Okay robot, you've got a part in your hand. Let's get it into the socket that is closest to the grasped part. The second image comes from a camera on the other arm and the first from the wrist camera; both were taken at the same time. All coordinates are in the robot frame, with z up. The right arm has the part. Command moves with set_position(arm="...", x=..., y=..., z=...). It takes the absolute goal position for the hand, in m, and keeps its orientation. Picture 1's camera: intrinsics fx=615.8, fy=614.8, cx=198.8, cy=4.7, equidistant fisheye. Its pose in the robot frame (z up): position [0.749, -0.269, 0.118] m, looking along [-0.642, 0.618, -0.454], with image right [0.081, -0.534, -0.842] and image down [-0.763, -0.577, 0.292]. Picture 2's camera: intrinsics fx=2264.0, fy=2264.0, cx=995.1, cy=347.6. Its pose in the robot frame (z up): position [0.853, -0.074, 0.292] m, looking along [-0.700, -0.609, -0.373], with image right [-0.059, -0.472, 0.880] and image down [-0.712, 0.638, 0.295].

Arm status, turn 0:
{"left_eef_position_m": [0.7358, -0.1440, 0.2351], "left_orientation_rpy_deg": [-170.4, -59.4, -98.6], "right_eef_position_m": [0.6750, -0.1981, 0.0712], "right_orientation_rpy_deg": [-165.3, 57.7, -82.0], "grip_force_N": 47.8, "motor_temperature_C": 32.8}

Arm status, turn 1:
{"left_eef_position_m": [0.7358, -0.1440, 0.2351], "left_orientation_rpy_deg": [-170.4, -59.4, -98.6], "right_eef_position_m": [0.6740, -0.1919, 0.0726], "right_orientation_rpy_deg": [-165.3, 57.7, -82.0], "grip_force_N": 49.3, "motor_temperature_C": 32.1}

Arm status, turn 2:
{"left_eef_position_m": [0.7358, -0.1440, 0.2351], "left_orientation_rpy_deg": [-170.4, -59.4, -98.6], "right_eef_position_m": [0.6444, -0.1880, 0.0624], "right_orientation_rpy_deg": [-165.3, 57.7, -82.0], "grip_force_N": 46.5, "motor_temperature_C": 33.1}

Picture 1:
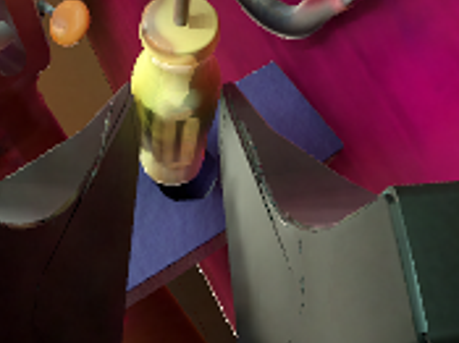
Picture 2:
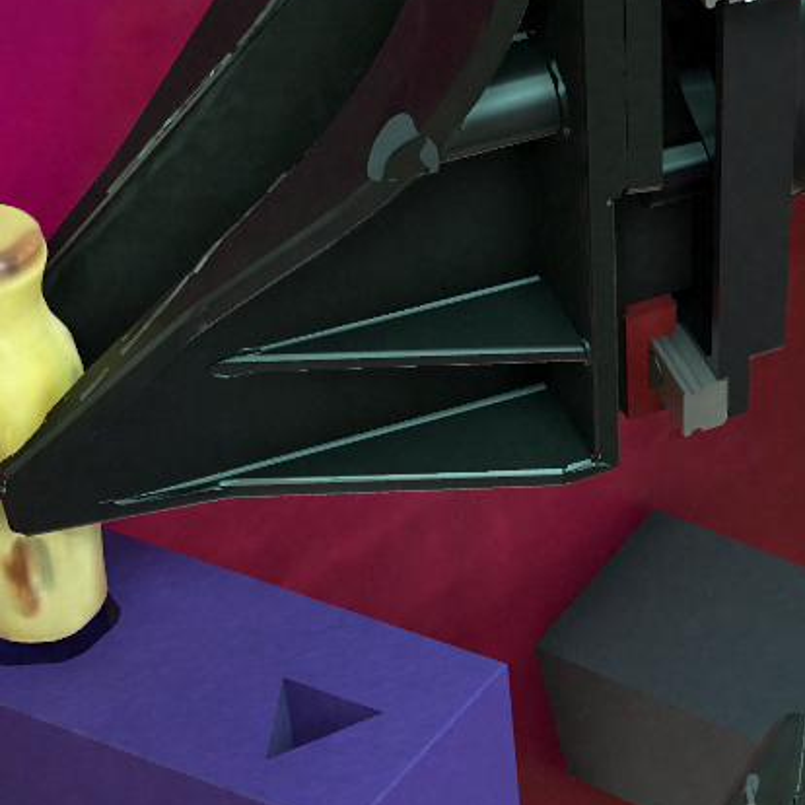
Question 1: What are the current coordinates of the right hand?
[0.6444, -0.1880, 0.0624]

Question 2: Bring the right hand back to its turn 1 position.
set_position(arm="right", x=0.6740, y=-0.1919, z=0.0726)
